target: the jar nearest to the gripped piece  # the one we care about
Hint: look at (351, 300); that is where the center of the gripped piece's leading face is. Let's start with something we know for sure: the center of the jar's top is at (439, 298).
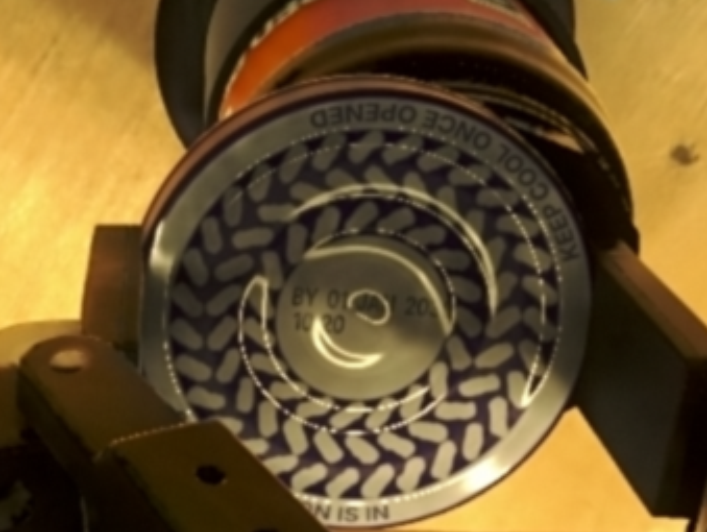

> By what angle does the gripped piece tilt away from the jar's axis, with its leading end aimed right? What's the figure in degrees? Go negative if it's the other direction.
-8
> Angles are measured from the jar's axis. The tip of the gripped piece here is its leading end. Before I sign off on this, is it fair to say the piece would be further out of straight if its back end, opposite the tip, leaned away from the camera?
No
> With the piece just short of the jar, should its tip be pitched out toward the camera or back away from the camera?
Out toward the camera
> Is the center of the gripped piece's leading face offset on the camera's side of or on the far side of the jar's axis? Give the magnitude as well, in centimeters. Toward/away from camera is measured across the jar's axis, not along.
0.7 cm to the camera's side
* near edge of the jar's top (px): (401, 119)
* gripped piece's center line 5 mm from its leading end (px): (357, 311)
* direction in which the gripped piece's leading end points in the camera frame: [0.00, -0.25, 0.97]
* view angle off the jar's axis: 30°
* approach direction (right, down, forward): [0.09, -0.43, 0.90]
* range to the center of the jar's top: 17.8 cm
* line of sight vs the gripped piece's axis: 21°
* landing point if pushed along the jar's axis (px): (348, 277)
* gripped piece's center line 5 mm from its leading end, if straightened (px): (354, 317)
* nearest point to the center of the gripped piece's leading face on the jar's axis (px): (447, 322)
